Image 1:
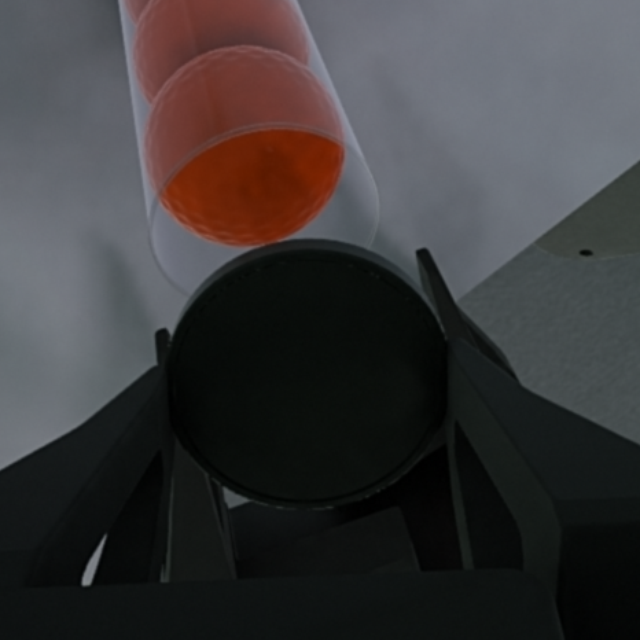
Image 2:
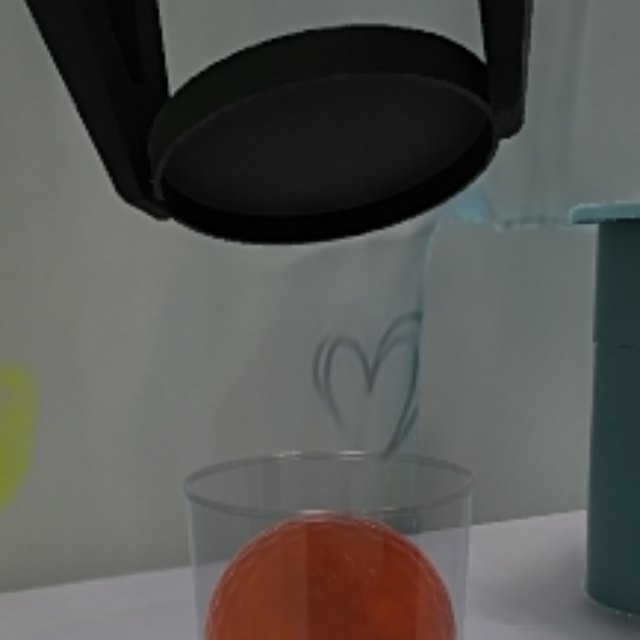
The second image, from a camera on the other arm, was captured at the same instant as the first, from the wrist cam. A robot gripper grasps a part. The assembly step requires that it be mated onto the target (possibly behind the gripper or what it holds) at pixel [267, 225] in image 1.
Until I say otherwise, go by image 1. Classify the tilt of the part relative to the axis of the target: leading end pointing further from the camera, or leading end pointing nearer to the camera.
Further
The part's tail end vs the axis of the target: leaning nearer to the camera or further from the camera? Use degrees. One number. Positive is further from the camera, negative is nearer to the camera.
-19.1
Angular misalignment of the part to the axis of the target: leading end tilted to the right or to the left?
Right
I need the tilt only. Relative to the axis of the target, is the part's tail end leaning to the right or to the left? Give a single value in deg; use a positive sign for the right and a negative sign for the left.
-6.8
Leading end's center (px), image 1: (308, 370)
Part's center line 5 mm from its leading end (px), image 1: (308, 384)
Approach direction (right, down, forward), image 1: [-0.25, -0.52, 0.82]
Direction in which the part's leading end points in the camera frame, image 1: [-0.07, -0.26, 0.96]
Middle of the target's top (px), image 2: (328, 476)
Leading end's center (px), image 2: (326, 174)
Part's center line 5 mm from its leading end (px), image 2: (321, 134)
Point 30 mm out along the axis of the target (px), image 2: (326, 259)
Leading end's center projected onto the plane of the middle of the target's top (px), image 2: (329, 477)
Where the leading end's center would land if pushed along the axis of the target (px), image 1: (268, 225)
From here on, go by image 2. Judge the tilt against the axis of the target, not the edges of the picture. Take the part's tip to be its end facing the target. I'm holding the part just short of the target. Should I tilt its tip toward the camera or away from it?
Away from the camera.
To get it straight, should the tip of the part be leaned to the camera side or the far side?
Lean it 19.2° to the far side.
